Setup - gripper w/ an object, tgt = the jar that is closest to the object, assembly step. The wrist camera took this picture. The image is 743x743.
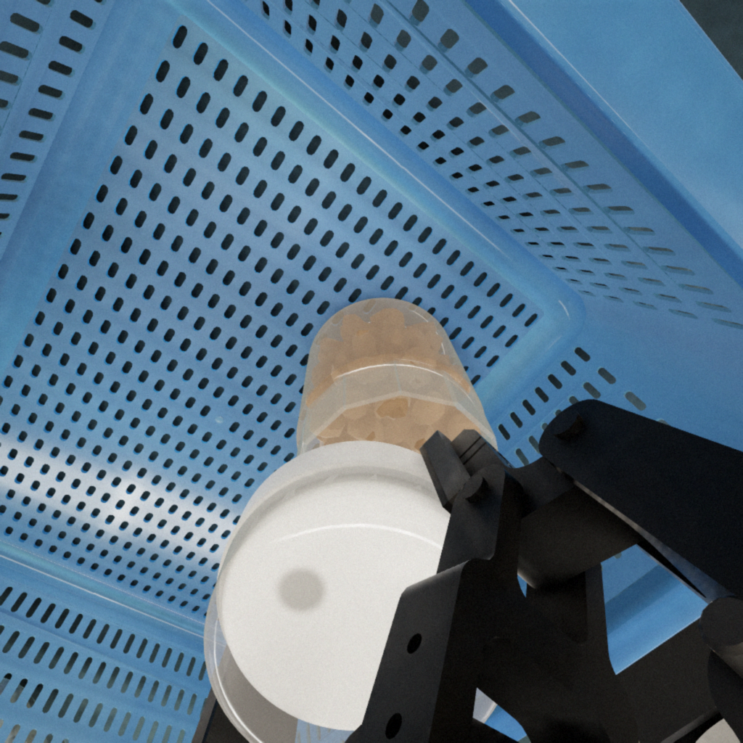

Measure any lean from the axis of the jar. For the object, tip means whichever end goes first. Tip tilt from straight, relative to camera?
16.7° away from the camera.
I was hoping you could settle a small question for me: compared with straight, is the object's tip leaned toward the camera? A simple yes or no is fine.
No
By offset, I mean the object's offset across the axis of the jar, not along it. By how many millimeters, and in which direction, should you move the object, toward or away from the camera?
11 mm toward the camera
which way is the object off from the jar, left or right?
left
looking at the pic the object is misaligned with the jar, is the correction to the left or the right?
to the right
